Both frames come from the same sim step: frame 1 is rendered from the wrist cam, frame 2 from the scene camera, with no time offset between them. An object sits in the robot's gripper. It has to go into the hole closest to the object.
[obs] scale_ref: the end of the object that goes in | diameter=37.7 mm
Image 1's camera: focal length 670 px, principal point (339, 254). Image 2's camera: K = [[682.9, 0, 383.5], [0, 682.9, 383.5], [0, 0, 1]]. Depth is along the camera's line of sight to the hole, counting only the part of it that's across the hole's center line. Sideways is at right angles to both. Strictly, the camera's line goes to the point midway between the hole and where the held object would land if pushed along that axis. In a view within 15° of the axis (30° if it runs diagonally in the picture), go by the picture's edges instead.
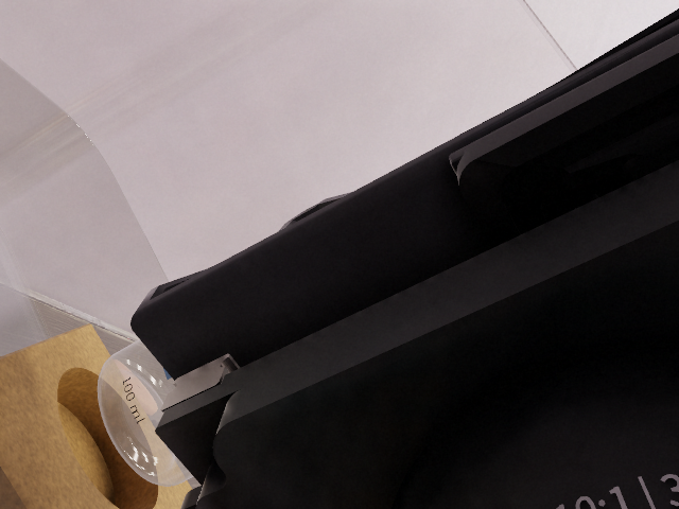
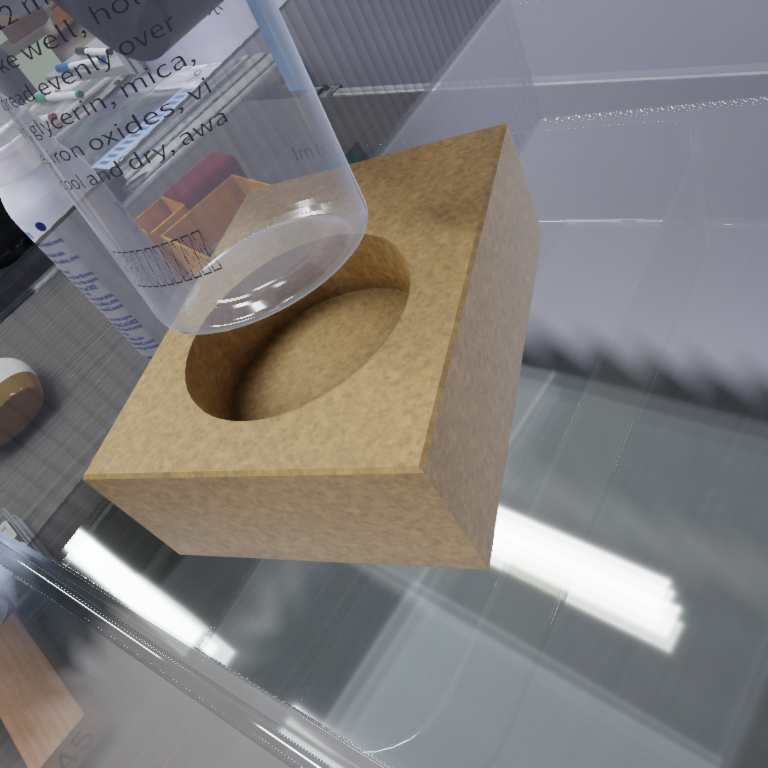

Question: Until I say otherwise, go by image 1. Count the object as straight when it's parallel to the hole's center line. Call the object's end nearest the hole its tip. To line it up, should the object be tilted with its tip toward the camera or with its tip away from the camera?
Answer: Tilt it 7.6° with its tip toward the camera.
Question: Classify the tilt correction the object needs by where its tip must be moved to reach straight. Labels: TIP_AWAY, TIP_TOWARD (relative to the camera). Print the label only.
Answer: TIP_TOWARD
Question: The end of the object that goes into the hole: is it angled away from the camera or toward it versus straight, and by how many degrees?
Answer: Away from the camera, 7.6°
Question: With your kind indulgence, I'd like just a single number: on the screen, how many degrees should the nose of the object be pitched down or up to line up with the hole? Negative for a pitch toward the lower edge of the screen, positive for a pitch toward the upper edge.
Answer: -1.8°
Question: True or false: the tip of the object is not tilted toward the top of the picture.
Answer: False
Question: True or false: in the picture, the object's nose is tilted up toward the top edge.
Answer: True
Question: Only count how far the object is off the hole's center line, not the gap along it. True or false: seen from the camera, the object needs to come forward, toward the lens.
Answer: False
